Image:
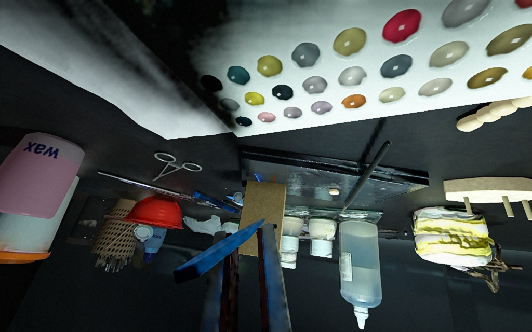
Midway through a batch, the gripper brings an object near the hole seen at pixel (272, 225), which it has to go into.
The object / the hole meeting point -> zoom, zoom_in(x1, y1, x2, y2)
zoom_in(220, 160, 320, 260)
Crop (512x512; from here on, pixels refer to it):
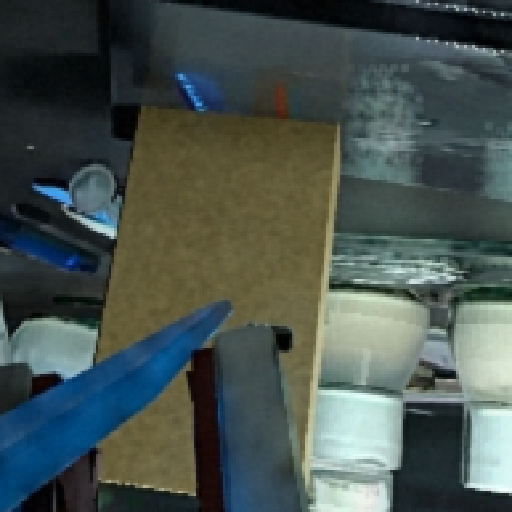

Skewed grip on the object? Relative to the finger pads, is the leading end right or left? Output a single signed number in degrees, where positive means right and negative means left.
0.4

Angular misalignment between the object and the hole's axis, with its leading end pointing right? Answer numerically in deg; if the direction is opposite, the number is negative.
-1.3

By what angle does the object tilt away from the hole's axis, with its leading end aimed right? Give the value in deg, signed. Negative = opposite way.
-1.3

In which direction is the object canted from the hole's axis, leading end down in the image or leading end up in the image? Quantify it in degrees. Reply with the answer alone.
Up, 12.1°

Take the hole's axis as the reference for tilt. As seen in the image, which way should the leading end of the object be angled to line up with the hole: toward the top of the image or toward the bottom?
bottom

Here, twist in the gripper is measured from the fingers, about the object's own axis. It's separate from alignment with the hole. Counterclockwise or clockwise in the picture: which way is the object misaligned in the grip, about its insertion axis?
counterclockwise

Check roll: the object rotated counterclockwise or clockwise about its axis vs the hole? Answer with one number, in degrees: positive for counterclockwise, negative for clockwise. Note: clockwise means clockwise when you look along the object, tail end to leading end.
27.4

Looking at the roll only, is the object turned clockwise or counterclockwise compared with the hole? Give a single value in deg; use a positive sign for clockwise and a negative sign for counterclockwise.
-27.4

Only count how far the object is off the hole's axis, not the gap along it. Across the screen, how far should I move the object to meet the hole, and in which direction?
7.8 mm to the right

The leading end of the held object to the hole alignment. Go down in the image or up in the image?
Down

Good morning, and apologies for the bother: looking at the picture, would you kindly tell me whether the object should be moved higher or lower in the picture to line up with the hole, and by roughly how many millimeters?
Lower, by 2.9 mm
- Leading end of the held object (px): x=215, y=310
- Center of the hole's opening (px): x=267, y=337
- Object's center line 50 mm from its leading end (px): x=171, y=340
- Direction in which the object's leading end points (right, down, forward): [0.08, 0.20, 0.98]

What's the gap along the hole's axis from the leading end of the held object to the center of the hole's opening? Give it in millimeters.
Can't tell exactly from nearly end-on: about 0 to 19 mm. A look from the side would settle it.
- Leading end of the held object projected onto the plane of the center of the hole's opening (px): x=223, y=321
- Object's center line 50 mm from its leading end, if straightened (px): x=163, y=250
